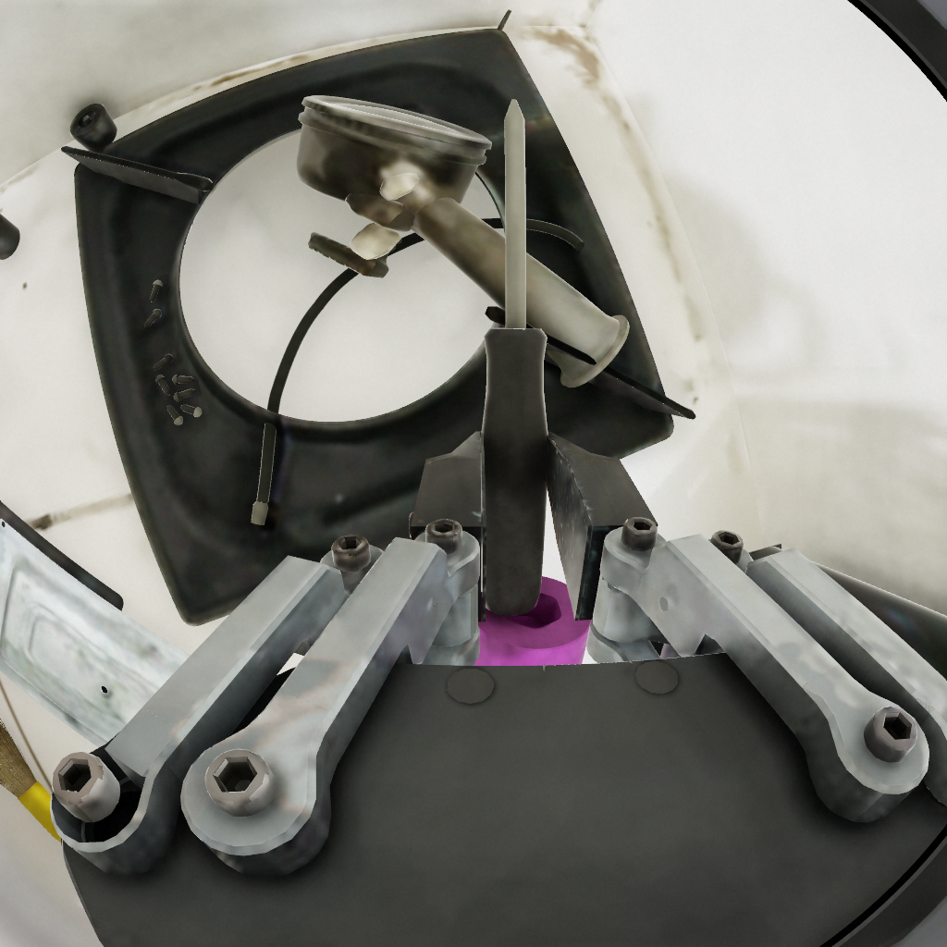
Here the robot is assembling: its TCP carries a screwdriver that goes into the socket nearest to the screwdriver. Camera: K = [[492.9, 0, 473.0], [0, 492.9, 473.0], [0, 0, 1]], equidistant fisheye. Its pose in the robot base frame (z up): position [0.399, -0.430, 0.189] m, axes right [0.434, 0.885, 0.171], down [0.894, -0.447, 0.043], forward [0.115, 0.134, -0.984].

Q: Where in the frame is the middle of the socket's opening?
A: (530, 608)
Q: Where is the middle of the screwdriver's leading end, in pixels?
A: (509, 604)
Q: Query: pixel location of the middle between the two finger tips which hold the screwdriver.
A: (512, 440)
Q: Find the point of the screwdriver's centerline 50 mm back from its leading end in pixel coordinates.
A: (514, 443)
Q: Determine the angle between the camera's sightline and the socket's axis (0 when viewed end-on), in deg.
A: 53°
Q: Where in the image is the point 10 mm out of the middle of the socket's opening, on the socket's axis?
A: (534, 581)
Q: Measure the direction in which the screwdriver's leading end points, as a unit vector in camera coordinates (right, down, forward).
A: [0.00, 0.95, 0.31]
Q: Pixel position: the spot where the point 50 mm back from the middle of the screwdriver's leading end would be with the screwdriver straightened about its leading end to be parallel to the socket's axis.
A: (524, 447)
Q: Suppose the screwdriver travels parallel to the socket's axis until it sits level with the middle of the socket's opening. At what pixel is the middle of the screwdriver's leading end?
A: (509, 607)
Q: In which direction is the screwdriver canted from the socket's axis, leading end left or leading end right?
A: right
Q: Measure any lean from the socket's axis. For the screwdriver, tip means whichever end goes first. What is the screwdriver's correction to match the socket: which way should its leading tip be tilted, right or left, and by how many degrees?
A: Left, 3 degrees
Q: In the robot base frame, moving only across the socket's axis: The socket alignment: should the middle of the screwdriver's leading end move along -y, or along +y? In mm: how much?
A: +y, 5.8 mm
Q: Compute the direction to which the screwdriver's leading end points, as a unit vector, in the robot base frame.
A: [0.89, -0.38, -0.27]
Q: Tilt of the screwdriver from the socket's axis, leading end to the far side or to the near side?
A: near side
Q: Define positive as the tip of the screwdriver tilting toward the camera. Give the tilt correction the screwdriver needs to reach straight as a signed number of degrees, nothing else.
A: -3
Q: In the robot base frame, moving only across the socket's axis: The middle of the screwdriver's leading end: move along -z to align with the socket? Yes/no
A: no
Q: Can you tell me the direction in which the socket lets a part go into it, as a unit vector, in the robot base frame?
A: [0.85, -0.40, -0.34]
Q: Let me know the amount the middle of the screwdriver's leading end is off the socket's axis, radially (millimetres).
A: 6.7 mm
